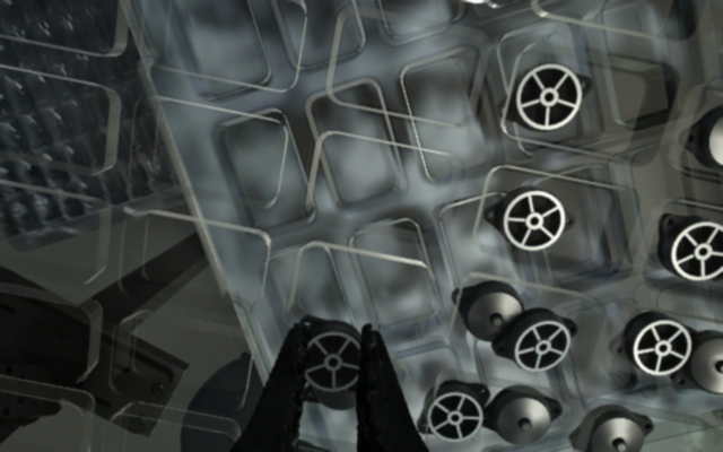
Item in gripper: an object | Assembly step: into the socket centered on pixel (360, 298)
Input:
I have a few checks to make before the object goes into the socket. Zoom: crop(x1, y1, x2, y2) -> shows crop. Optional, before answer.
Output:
crop(180, 142, 490, 452)
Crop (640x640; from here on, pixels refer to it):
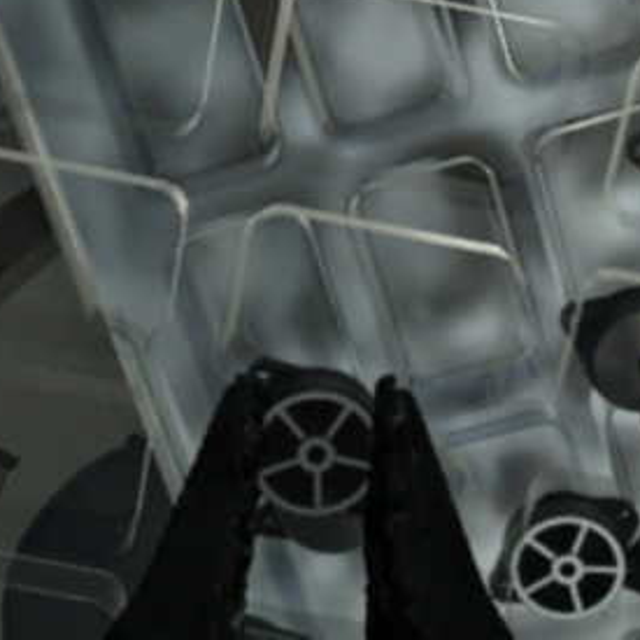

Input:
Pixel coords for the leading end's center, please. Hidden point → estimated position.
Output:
(315, 433)

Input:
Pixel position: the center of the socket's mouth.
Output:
(371, 321)

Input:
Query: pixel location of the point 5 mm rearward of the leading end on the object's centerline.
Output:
(316, 449)

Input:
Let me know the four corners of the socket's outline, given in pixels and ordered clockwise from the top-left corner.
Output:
(242, 204), (536, 262), (495, 434), (212, 379)

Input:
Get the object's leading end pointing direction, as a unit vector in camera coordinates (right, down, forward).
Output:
[-0.08, -0.18, 0.98]

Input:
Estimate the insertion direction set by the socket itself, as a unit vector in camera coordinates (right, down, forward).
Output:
[0.03, -0.21, 0.98]

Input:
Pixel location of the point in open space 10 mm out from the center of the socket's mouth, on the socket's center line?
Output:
(369, 348)

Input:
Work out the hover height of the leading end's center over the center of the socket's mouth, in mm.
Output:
8.7 mm

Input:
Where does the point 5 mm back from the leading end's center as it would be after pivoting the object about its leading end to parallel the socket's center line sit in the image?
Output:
(312, 450)

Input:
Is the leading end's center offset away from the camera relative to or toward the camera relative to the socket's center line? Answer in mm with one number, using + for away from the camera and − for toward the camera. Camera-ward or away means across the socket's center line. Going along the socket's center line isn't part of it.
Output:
13.9

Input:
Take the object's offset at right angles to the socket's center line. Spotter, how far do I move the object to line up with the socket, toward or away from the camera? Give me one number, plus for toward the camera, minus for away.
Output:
+13.9 mm

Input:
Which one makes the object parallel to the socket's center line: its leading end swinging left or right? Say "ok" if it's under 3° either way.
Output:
right
